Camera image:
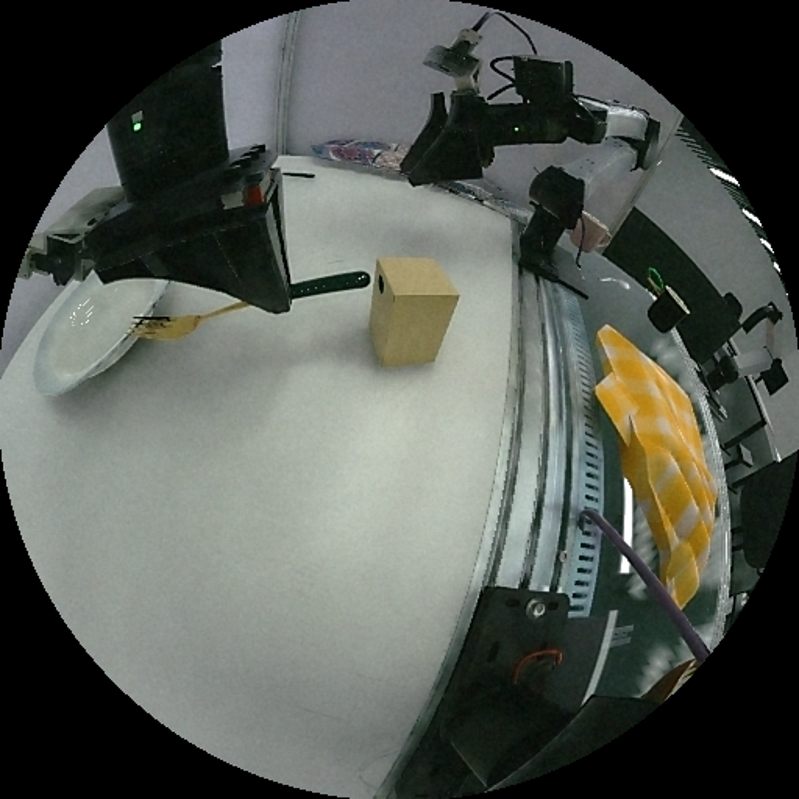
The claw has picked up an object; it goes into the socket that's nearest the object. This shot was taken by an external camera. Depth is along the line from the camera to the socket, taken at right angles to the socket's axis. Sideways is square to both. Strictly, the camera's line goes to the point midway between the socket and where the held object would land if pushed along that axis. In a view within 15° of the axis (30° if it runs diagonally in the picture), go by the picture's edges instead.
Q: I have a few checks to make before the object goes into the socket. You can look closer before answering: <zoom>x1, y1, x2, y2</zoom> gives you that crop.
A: <zoom>260, 180, 420, 340</zoom>
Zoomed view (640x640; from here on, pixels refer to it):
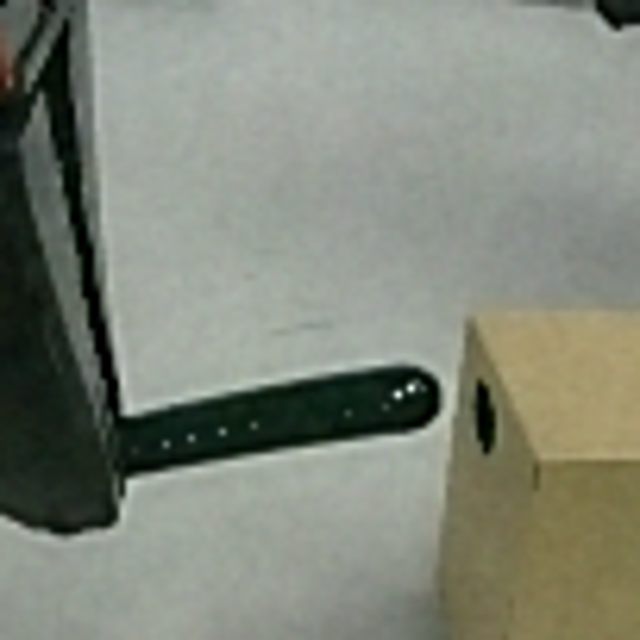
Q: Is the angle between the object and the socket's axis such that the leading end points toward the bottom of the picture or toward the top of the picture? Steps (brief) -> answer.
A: Leading end at (441, 393)
50 mm back along its center line: (147, 442)
If it were straight, that would be at (141, 414)
The difference has a component of 28.6 px toward the bottom of the picture
At about 5.88 px/mm, that's 28.6 / 5.88 = 4.9 mm
Its rear end leans asin(4.9 / 50) = 6° that way, so its leading end points toward the top of the picture
So: up
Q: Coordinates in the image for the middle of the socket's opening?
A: (483, 417)
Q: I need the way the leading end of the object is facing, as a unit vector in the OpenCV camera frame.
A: [0.97, -0.18, 0.15]
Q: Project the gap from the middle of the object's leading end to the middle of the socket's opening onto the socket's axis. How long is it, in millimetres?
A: 8.1 mm
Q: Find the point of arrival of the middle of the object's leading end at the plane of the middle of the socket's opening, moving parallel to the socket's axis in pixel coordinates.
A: (488, 391)
